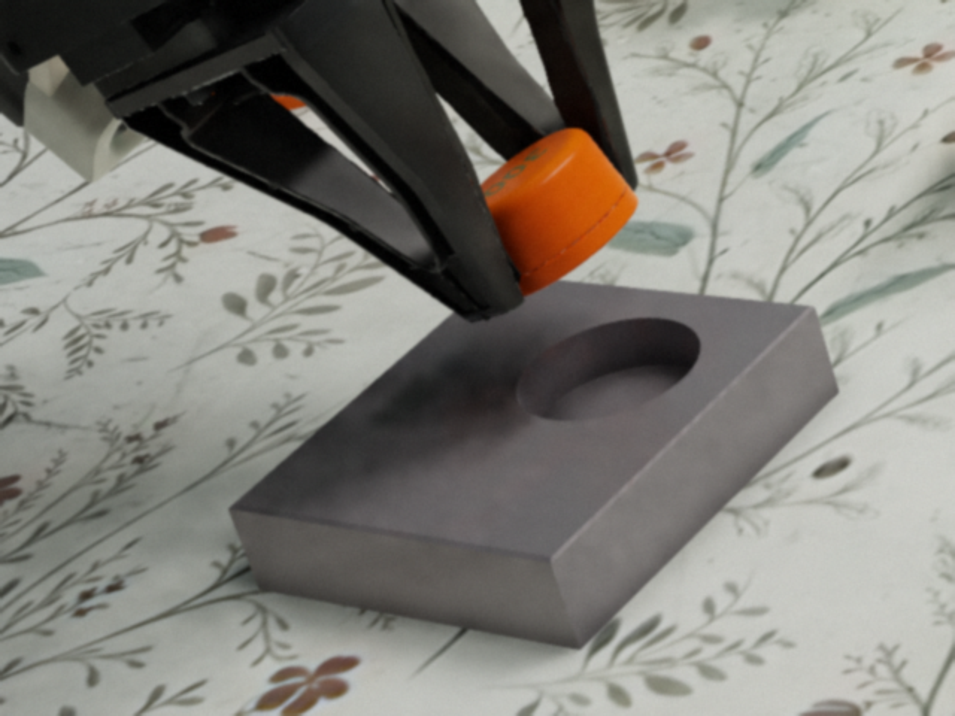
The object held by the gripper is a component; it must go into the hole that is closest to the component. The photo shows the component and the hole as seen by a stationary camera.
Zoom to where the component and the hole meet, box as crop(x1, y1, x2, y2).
crop(420, 70, 850, 500)
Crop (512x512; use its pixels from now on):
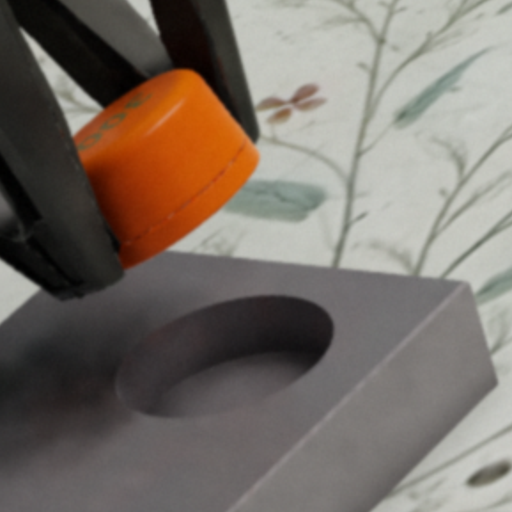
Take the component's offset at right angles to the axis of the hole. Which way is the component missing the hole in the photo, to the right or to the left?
It's missing it to the right.
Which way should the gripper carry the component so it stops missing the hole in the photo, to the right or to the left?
It should carry it to the left.
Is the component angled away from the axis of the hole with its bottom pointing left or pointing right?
Right
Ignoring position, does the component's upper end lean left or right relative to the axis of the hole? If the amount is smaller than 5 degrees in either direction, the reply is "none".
Left
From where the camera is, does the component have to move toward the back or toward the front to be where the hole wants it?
back
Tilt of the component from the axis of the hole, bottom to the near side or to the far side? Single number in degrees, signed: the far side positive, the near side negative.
-12
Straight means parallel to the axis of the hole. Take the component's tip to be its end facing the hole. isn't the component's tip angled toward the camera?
yes
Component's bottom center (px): [182, 211]
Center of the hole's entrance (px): [223, 355]
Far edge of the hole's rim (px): [208, 306]
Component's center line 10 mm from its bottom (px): [144, 161]
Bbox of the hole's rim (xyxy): [115, 295, 333, 417]
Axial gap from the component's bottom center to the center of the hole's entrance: 27 mm
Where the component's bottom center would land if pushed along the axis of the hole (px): [229, 360]
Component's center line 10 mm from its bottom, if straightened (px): [164, 155]
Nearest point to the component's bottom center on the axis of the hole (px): [176, 207]
